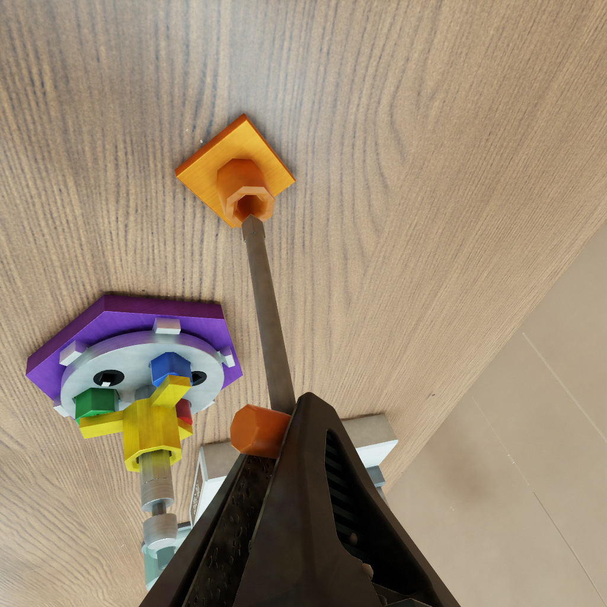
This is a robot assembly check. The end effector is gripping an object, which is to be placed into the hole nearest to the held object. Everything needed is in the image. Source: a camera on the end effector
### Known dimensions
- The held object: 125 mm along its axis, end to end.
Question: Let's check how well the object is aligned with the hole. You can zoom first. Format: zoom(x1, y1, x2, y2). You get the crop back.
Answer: zoom(200, 170, 300, 270)
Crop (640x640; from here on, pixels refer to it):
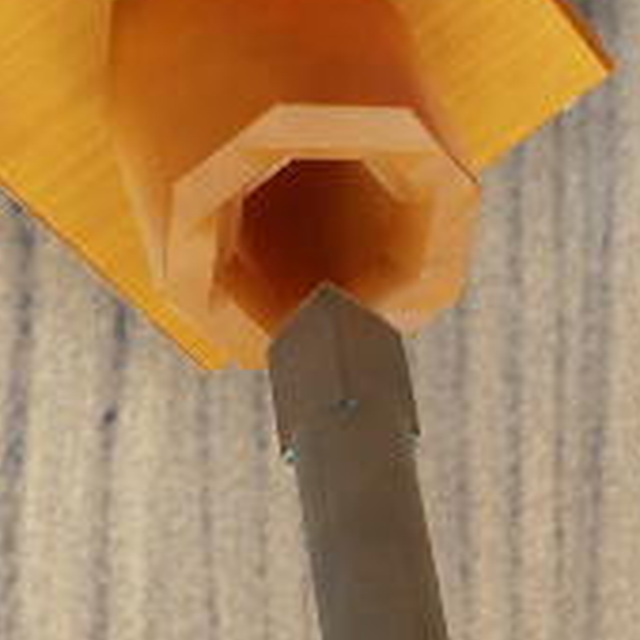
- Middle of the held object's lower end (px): (329, 320)
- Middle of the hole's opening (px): (322, 244)
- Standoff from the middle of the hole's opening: 9.5 mm
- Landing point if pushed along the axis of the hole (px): (303, 251)
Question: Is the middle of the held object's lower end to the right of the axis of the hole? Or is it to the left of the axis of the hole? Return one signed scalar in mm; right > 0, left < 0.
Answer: -1.7
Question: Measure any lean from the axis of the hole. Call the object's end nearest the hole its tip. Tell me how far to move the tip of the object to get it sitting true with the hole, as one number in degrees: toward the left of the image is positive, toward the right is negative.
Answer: 7.0°
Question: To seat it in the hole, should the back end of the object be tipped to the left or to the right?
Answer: right
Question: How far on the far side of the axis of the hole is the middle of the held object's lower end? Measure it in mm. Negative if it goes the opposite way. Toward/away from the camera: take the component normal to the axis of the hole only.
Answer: 0.0
